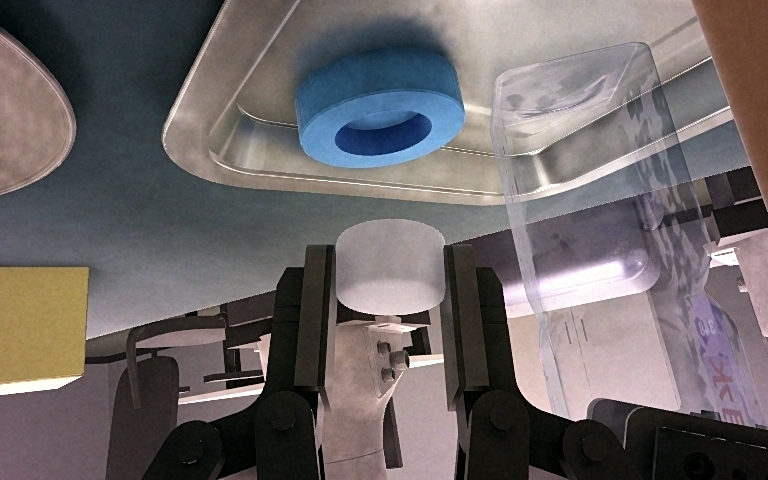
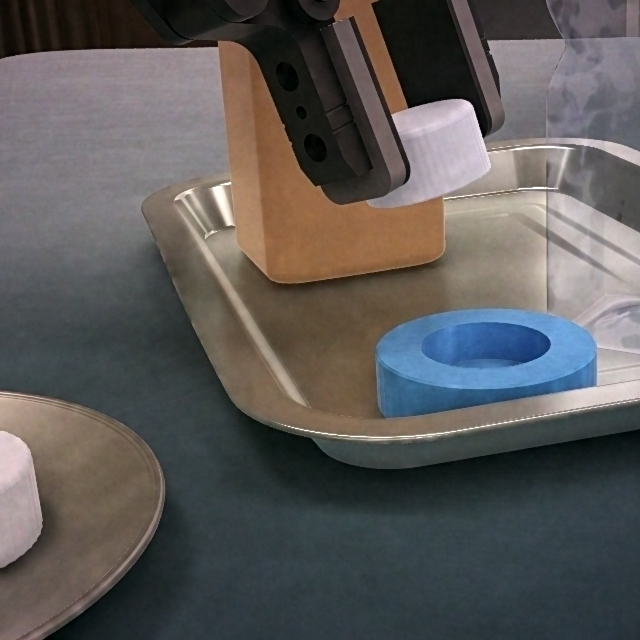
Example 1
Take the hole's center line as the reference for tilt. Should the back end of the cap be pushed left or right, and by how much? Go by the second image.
Right, 14°
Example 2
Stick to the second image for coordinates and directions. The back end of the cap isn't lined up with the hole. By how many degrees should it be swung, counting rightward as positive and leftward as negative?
+14°
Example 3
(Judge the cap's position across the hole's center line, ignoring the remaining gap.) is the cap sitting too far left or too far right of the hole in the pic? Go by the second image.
too far left
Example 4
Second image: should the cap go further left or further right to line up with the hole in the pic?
further right
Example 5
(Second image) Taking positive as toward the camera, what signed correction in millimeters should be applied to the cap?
+4 mm
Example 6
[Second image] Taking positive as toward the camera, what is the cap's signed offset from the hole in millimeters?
-4 mm
